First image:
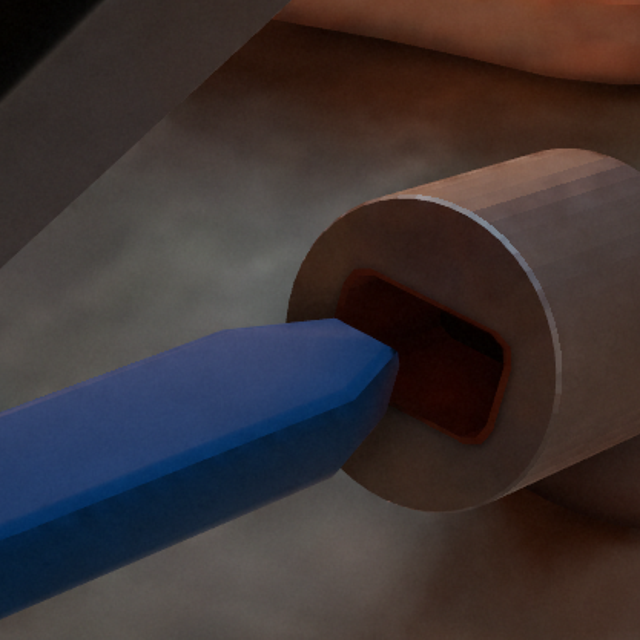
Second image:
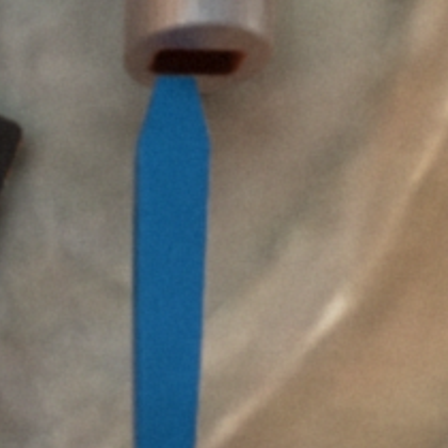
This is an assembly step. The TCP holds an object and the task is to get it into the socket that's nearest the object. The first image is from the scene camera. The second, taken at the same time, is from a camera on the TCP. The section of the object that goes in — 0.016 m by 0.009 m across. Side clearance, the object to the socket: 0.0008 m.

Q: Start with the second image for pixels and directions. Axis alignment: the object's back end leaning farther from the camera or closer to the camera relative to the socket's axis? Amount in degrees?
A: 1 degree farther
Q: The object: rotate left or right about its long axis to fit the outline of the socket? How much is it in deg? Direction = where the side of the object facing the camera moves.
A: 1 degree left
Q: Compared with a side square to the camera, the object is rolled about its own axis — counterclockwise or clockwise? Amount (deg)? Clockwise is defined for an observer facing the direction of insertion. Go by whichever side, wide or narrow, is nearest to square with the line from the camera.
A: 10 degrees clockwise
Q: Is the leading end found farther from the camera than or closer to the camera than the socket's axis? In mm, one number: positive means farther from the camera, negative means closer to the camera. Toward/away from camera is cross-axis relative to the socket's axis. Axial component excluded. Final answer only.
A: +2
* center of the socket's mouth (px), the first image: x=417, y=355
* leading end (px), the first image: x=358, y=370
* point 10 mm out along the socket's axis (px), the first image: x=357, y=378
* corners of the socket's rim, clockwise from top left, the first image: x=355, y=265, x=510, y=343, x=479, y=447, x=327, y=367
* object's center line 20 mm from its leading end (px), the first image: x=232, y=421
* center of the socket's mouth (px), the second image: x=196, y=62
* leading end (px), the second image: x=173, y=82
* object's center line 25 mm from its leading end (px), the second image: x=170, y=209
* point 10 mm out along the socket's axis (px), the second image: x=194, y=115
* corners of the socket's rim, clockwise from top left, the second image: x=157, y=48, x=246, y=50, x=232, y=75, x=149, y=73
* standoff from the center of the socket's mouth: 3 mm
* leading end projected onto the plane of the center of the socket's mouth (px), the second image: x=173, y=68
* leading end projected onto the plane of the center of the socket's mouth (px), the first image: x=373, y=365
